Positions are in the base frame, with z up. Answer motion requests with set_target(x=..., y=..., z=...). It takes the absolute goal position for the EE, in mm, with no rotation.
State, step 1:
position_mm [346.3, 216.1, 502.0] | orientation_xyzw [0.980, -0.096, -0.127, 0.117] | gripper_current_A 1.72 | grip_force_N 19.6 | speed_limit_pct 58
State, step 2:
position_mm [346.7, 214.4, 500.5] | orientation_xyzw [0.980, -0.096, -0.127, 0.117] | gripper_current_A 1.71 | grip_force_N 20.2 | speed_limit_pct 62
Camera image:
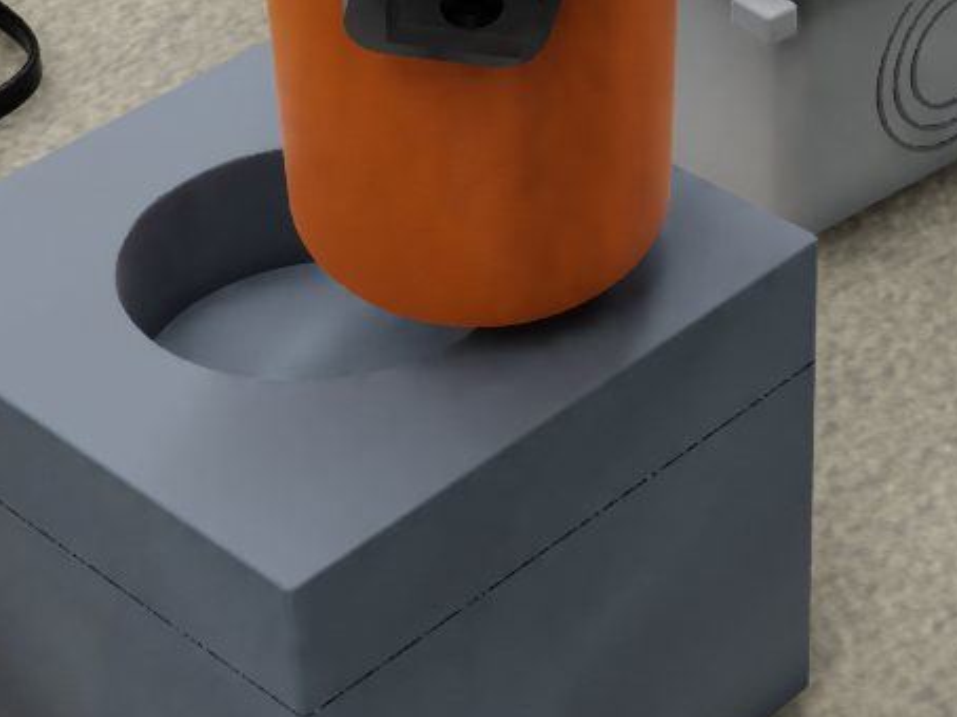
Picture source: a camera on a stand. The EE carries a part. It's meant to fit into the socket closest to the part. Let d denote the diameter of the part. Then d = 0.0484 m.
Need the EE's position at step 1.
[346.3, 216.1, 502.0]

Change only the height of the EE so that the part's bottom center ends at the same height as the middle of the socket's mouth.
set_target(x=346.7, y=214.4, z=490.6)
